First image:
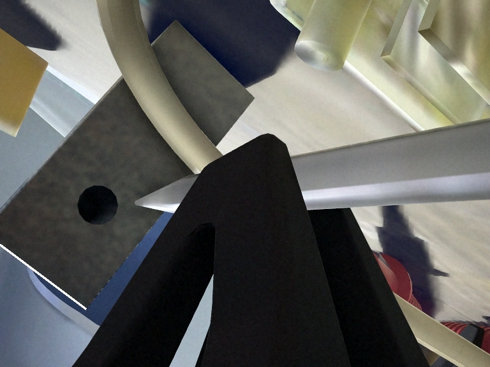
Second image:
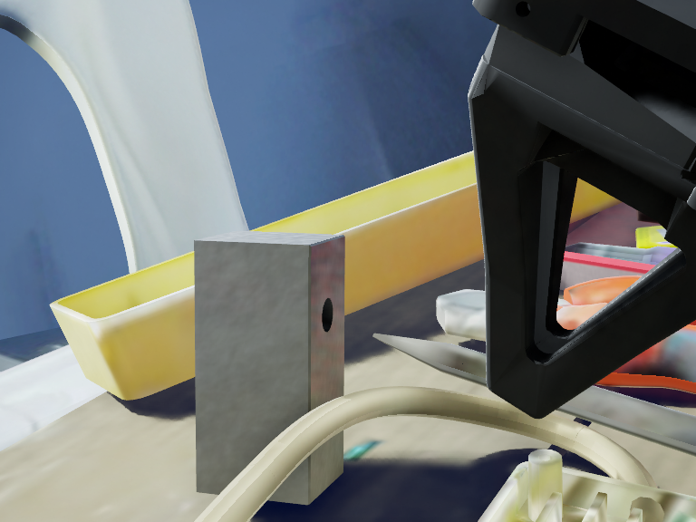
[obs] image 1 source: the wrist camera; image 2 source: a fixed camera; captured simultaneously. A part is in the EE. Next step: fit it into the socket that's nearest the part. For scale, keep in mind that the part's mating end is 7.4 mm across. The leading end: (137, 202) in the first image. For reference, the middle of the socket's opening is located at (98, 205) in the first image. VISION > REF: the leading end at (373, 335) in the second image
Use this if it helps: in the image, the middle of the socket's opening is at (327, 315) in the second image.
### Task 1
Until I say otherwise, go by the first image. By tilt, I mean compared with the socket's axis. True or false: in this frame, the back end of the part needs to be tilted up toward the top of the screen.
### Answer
False
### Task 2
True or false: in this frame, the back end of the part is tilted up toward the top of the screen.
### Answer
True
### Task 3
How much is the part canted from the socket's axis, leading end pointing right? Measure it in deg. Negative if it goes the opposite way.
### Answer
-14
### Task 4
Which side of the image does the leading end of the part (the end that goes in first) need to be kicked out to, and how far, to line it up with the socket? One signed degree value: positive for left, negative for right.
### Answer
-14°
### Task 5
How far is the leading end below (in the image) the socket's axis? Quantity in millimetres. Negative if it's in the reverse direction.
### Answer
-0.3
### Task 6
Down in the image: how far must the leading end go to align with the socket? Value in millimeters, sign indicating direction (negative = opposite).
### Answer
0.3
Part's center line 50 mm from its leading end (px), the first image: (316, 180)
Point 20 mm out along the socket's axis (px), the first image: (118, 203)
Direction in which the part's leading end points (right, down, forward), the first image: [-0.63, 0.09, 0.77]
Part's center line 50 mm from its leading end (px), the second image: (568, 396)
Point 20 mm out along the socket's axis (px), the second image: (404, 319)
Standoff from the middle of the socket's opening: 13.3 mm
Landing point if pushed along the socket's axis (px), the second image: (322, 331)
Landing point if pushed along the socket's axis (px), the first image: (122, 203)
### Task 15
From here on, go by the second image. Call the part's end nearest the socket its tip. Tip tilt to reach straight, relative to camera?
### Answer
7° toward the camera.
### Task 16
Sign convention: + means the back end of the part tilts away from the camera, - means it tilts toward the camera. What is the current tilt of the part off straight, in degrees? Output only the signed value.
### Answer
-7
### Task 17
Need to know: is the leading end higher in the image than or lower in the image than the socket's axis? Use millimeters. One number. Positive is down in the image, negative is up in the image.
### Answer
4.2
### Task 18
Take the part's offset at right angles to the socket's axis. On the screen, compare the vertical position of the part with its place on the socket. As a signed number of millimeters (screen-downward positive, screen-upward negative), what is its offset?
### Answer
+4.2 mm
